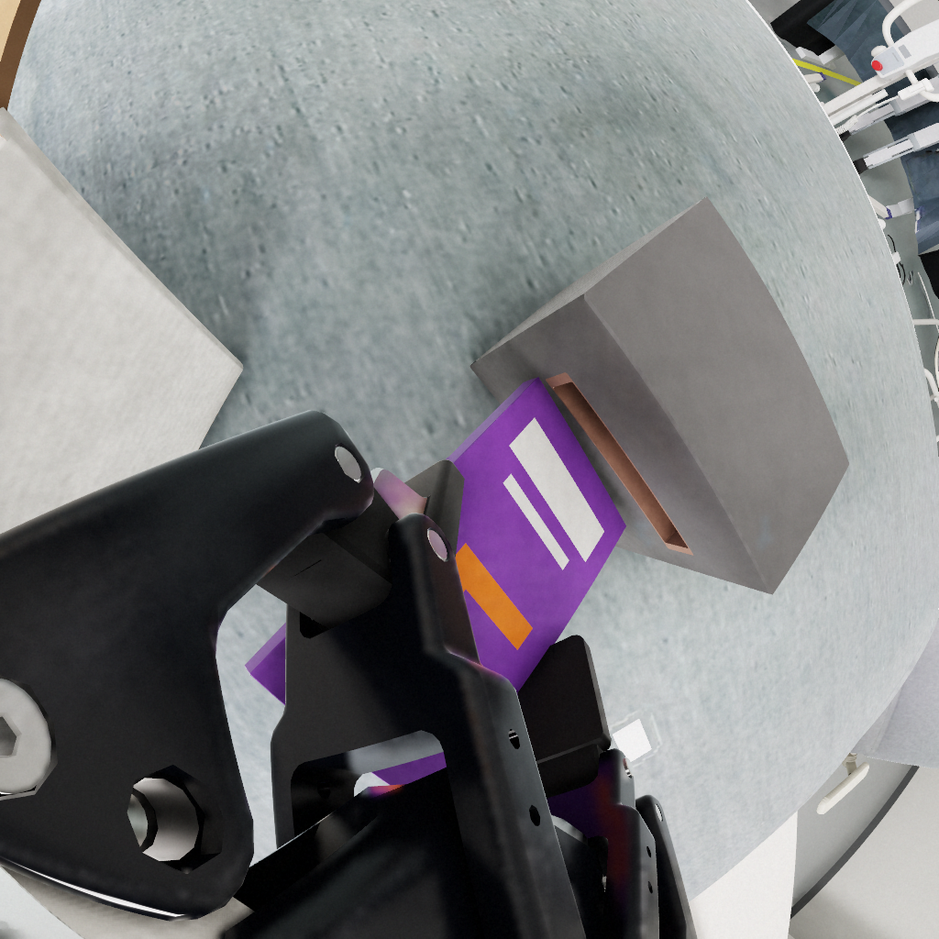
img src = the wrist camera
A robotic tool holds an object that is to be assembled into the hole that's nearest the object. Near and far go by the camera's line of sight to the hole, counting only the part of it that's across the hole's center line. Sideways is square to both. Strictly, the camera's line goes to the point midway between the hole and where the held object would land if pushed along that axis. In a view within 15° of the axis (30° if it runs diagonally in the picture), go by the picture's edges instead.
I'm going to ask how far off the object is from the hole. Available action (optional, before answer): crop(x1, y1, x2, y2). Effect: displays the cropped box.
crop(380, 350, 740, 710)
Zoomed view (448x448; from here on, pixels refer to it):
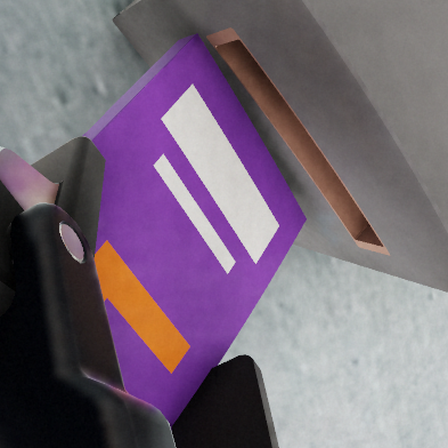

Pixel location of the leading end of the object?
[248, 134]

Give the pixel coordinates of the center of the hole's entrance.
[305, 150]

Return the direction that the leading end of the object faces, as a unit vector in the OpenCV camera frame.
[0.58, -0.62, 0.53]

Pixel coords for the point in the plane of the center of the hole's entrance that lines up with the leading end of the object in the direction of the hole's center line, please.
[258, 123]

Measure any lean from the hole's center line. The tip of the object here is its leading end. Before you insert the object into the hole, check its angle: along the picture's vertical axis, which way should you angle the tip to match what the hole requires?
Down

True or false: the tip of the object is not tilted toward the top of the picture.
False

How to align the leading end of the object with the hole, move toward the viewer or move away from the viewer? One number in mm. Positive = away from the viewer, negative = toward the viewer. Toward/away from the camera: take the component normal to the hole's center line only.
-9.4

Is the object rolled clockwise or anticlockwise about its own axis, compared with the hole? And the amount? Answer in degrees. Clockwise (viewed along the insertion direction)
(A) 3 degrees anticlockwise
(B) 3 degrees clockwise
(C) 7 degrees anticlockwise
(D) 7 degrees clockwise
D

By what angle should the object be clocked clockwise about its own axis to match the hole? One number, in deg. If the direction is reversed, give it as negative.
-7

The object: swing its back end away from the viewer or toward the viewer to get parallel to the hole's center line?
Away

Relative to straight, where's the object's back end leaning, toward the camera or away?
It's leaning toward the camera.
